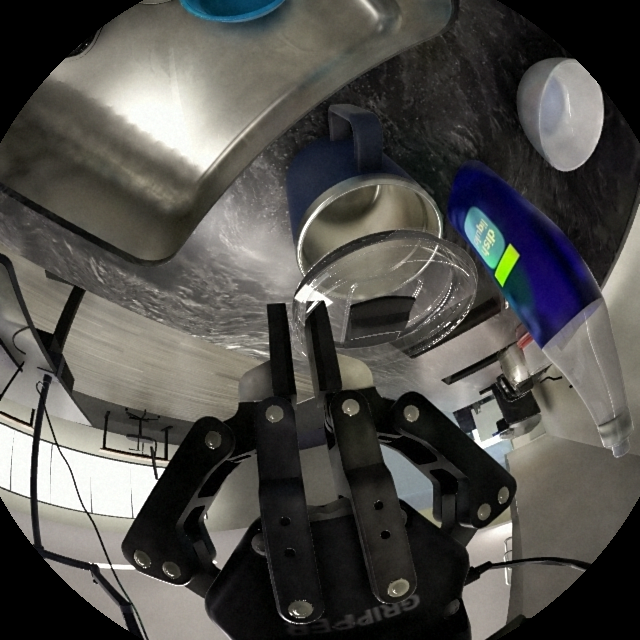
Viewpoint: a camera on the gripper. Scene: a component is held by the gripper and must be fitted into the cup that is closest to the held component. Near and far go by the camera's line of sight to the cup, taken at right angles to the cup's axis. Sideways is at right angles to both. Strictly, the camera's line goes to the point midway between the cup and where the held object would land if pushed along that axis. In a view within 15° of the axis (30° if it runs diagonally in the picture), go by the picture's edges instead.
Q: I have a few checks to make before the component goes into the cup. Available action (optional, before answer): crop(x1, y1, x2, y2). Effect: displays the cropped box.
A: crop(210, 70, 540, 400)
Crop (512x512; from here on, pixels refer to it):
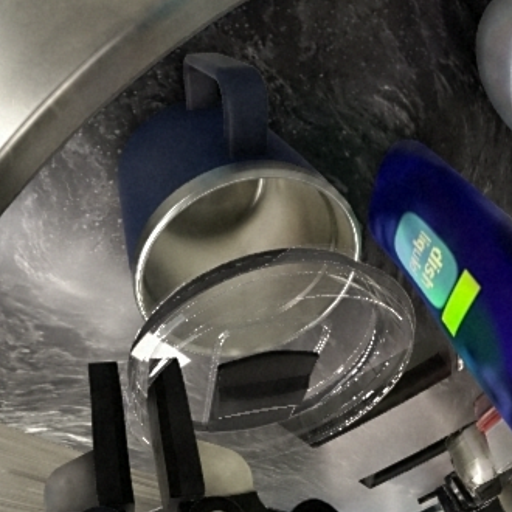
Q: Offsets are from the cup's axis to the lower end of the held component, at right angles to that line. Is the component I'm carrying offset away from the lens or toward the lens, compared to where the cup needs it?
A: It's offset toward the lens.
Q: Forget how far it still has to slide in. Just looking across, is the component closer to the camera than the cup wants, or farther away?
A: closer
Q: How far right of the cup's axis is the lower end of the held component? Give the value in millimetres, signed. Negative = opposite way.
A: -8
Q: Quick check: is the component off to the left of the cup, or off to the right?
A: It's off to the left.
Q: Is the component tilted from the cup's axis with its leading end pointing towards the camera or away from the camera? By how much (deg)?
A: towards, 1°
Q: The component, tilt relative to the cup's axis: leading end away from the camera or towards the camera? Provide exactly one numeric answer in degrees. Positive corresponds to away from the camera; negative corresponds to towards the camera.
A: -1
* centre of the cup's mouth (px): [255, 280]
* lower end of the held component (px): [260, 349]
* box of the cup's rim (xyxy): [142, 178, 355, 353]
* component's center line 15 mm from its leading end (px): [276, 390]
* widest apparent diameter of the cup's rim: 222 px
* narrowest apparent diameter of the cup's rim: 165 px
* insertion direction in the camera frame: [-0.16, -0.81, 0.57]
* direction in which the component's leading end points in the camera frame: [-0.17, -0.82, 0.55]
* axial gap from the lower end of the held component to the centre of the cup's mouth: 34 mm
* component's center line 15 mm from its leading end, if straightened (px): [276, 389]
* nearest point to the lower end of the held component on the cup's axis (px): [287, 349]
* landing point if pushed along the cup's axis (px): [232, 279]
